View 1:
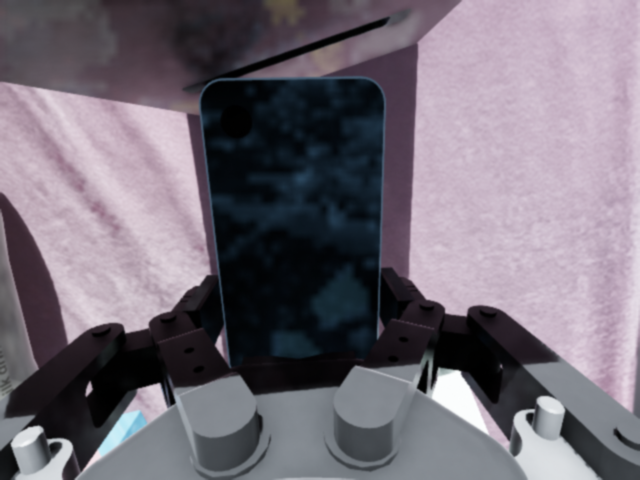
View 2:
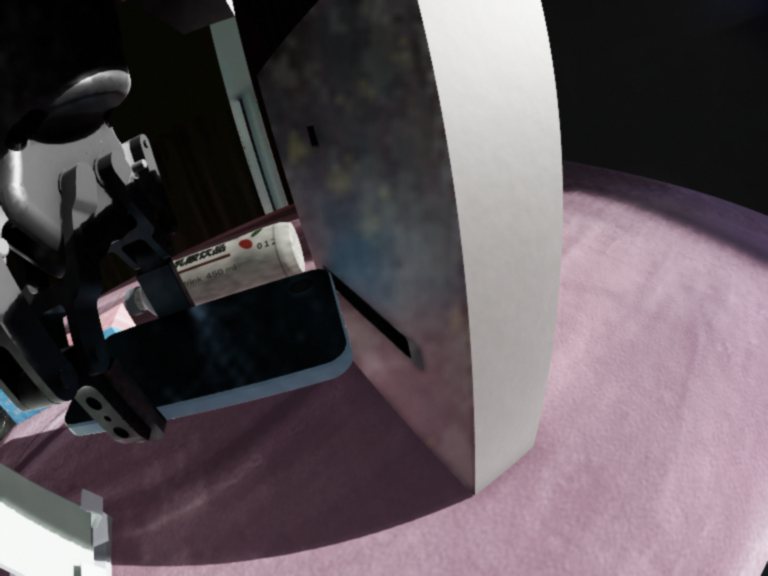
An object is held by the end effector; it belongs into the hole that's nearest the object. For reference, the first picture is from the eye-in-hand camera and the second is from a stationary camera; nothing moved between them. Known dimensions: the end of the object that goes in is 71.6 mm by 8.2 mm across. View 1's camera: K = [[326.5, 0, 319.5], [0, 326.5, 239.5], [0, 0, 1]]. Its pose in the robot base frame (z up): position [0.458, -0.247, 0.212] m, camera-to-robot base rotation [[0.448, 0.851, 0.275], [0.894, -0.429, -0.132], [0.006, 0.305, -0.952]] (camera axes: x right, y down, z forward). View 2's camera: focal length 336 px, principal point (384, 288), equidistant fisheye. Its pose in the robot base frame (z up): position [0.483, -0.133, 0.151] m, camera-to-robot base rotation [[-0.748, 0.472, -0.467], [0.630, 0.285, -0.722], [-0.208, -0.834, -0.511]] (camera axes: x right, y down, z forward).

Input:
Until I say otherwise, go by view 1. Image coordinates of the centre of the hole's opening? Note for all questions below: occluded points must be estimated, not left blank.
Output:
(294, 53)
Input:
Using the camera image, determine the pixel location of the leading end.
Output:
(292, 78)
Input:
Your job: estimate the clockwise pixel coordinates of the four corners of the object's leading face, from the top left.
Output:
(207, 77), (373, 74), (369, 79), (213, 81)
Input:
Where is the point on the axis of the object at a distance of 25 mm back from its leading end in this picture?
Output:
(295, 146)
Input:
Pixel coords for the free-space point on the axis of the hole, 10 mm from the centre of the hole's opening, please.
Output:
(302, 81)
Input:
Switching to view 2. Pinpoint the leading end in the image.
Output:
(340, 308)
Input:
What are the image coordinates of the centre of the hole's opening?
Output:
(361, 307)
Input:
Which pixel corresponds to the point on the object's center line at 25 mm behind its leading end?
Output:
(285, 324)
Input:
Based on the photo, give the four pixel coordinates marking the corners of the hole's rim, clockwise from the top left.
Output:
(327, 269), (406, 338), (411, 359), (333, 286)
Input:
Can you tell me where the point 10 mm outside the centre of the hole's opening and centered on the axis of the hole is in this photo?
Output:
(341, 317)
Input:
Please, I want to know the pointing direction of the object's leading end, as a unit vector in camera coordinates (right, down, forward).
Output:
[0.95, -0.28, 0.13]
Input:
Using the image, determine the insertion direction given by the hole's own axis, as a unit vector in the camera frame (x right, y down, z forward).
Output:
[0.84, -0.42, 0.34]
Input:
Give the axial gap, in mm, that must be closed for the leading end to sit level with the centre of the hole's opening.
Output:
8.2 mm
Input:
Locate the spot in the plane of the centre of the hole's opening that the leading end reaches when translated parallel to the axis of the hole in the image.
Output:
(357, 300)
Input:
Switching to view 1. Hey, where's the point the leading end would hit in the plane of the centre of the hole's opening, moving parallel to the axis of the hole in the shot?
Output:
(284, 55)
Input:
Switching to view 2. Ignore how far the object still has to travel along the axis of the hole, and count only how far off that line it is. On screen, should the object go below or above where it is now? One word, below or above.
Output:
below
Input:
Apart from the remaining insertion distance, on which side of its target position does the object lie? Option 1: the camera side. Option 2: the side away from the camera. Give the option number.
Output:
2
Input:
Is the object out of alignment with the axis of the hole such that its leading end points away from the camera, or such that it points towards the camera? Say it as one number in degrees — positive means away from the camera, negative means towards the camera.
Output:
-12
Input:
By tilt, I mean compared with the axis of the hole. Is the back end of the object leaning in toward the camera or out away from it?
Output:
away
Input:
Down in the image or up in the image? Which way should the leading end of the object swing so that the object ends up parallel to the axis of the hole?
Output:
up
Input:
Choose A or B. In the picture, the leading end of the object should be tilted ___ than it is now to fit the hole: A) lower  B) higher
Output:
B
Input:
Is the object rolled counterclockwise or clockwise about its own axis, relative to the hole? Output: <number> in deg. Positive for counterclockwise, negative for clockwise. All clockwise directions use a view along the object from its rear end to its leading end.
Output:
-3
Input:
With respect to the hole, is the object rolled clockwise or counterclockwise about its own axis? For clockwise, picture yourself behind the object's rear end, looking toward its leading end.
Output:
clockwise
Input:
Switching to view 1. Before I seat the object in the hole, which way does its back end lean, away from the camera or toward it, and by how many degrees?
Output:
Toward the camera, by 2 degrees.
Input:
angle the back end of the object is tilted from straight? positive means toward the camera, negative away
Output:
+2°
